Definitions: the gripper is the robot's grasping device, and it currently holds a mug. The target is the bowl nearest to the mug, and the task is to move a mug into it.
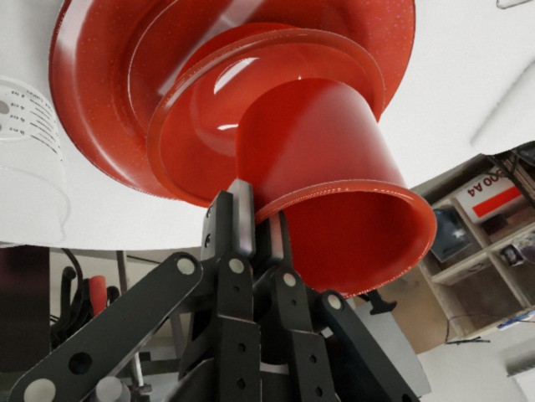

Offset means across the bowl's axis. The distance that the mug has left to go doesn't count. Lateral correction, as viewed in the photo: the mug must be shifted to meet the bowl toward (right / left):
Left
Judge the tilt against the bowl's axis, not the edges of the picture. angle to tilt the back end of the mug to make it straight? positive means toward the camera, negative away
-11°
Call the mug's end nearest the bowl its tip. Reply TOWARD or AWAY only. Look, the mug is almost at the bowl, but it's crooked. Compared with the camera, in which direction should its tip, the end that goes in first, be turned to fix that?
TOWARD
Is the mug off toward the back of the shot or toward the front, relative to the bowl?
Toward the front
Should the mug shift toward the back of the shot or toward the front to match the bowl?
Toward the back
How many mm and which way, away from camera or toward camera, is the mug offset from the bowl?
29 mm toward the camera.
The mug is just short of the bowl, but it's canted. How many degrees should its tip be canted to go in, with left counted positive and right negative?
+8°
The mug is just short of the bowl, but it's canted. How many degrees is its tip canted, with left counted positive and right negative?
-8°
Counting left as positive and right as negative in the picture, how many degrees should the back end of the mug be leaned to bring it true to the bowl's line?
-8°
